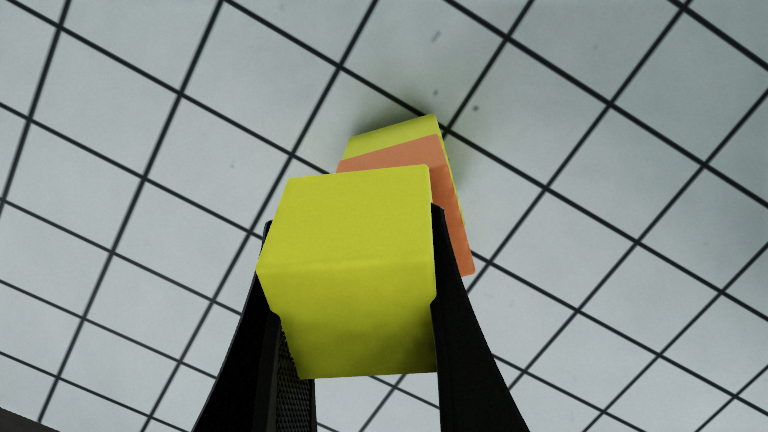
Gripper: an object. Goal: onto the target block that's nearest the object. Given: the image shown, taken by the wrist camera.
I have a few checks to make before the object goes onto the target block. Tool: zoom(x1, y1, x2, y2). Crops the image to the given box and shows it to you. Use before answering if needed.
zoom(170, 10, 540, 380)
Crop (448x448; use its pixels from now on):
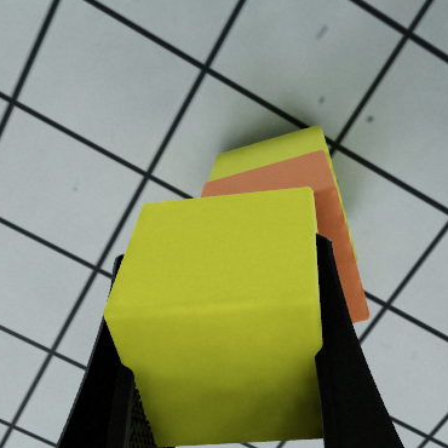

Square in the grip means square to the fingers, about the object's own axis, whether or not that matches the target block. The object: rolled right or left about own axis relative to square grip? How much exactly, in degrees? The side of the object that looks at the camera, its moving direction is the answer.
right, 0.5 degrees

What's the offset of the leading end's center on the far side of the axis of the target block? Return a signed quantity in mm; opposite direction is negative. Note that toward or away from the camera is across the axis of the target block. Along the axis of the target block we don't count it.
-5.9

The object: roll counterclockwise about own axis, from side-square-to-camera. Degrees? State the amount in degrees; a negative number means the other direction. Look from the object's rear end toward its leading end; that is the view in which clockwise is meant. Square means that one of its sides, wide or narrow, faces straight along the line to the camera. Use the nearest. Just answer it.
15.0

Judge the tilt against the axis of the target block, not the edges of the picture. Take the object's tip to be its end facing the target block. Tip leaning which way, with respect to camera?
Toward the camera.

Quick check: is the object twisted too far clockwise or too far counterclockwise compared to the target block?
clockwise

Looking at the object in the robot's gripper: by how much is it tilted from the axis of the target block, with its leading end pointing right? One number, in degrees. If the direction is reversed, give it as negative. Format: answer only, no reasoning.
1.5

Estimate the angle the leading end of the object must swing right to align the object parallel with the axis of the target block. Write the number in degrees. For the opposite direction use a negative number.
-1.5

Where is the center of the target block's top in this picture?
[282, 275]

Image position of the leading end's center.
[239, 262]

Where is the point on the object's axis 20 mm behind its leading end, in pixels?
[232, 326]

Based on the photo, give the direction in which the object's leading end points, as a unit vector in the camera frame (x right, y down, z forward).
[0.05, -0.59, 0.81]

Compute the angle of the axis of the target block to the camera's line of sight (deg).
25.7 degrees

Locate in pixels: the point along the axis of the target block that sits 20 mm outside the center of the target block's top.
[284, 318]

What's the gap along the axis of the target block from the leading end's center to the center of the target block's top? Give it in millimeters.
6.6 mm

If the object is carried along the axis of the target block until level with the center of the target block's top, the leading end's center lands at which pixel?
[241, 250]

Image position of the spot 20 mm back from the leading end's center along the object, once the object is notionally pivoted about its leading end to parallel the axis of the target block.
[235, 307]
